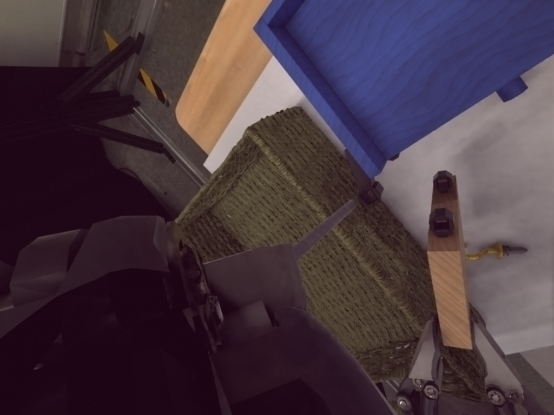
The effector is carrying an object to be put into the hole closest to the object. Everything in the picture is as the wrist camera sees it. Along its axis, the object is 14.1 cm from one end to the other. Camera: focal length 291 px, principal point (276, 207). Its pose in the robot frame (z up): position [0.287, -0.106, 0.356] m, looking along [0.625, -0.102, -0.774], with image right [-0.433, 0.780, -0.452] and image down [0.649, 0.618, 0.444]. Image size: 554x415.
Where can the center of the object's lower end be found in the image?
(354, 202)

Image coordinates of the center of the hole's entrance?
(369, 197)

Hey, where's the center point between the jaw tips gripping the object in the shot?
(198, 315)

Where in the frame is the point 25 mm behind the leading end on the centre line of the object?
(340, 214)

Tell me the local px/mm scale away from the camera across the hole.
1.4

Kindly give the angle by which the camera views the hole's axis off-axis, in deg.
27

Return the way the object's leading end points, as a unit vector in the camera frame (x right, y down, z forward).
[0.55, -0.31, 0.78]

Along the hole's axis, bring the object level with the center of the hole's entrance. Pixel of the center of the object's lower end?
(355, 200)

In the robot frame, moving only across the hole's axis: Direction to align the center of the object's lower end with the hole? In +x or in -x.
-x

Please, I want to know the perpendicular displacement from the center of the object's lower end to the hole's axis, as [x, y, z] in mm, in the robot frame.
[-7.5, 5.2, 0.0]

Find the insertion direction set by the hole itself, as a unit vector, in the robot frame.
[0.00, 0.00, -1.00]

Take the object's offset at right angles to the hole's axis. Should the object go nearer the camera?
Yes

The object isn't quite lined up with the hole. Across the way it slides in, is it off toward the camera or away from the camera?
away

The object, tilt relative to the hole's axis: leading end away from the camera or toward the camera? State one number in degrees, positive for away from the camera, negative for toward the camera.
5

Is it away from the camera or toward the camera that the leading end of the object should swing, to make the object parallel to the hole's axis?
toward

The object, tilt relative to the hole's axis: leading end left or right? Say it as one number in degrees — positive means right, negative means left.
8

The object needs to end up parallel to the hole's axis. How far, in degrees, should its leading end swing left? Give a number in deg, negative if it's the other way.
8
